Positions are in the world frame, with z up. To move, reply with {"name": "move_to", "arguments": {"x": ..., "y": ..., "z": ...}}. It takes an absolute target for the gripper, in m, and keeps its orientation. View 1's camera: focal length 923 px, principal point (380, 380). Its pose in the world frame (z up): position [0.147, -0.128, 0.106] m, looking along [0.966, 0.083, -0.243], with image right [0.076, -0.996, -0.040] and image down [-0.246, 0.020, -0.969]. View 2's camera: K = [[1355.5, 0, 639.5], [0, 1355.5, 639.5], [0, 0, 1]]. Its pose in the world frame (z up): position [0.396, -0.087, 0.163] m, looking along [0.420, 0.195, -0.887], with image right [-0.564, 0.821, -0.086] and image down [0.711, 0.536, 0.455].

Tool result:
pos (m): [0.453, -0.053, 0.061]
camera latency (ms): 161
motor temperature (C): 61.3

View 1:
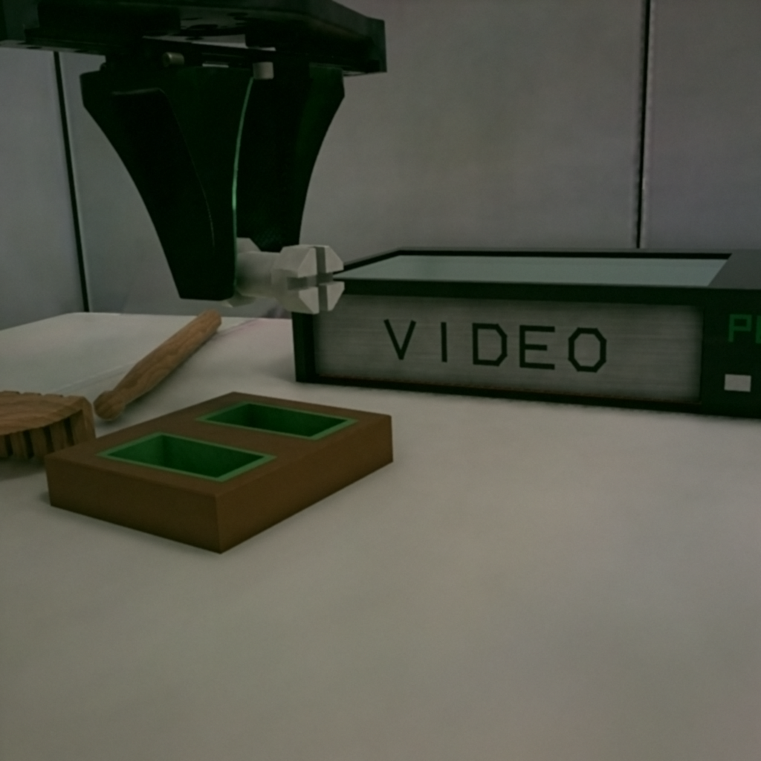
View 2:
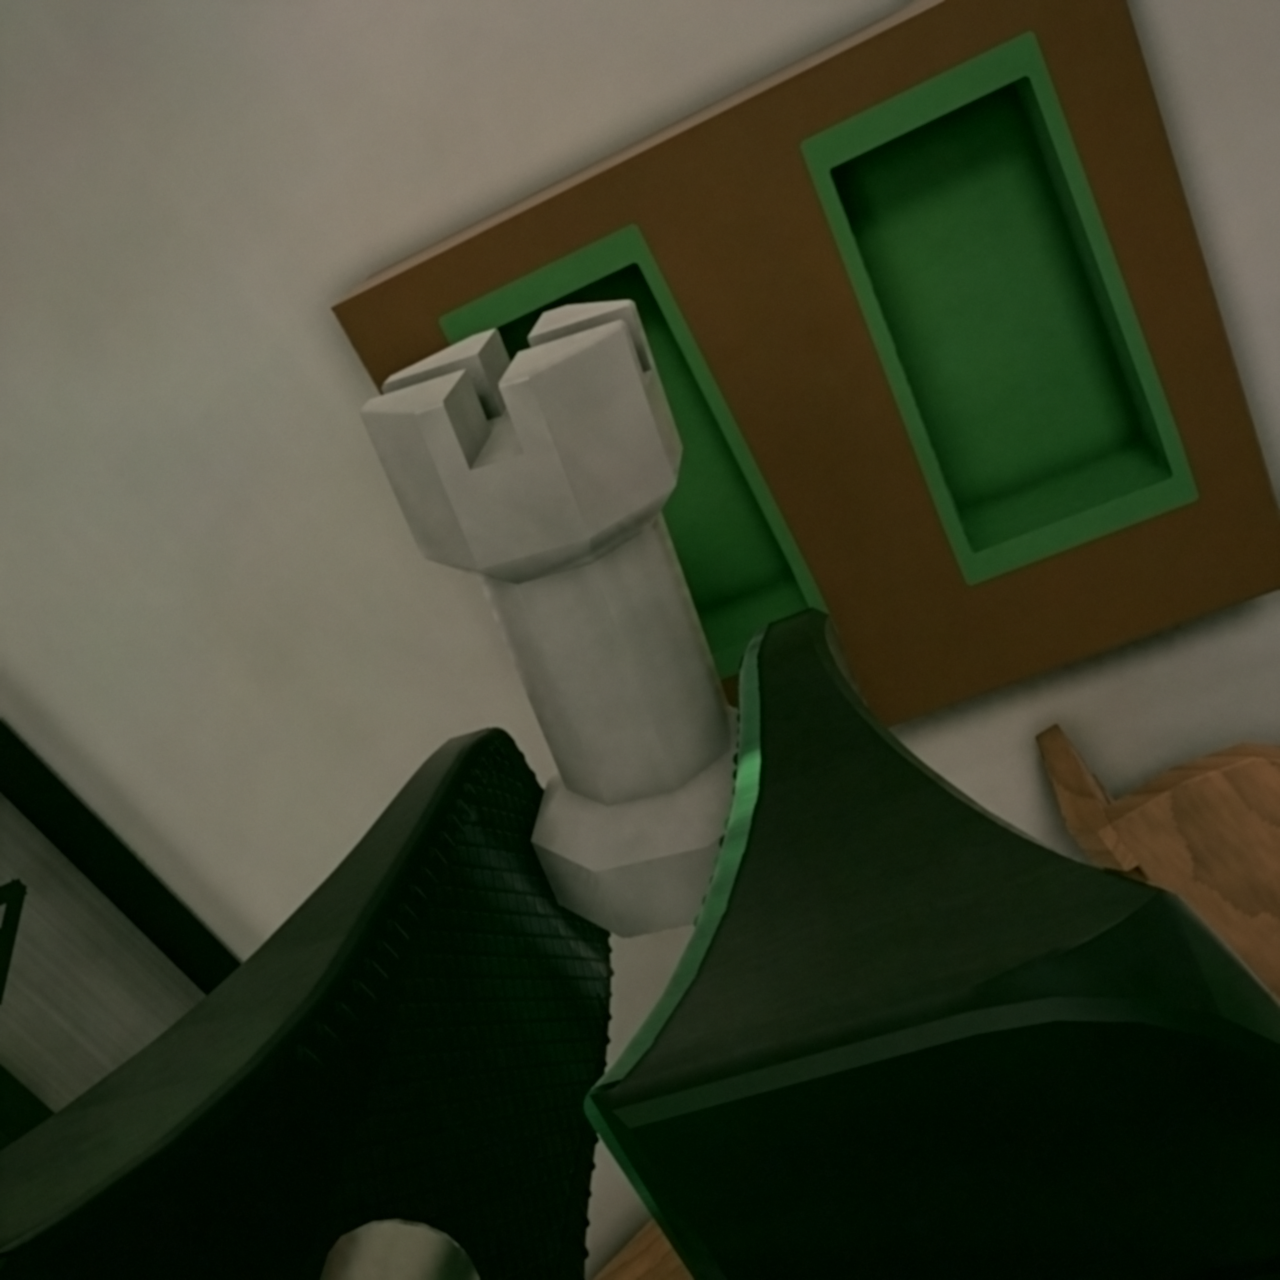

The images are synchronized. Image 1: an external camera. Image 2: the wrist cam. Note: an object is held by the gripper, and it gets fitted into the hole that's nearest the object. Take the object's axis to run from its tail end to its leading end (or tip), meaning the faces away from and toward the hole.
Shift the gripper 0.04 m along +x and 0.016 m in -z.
{"name": "move_to", "arguments": {"x": 0.493, "y": -0.053, "z": 0.045}}
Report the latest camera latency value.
161 ms
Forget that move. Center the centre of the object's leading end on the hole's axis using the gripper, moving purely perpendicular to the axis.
{"name": "move_to", "arguments": {"x": 0.460, "y": -0.050, "z": 0.061}}
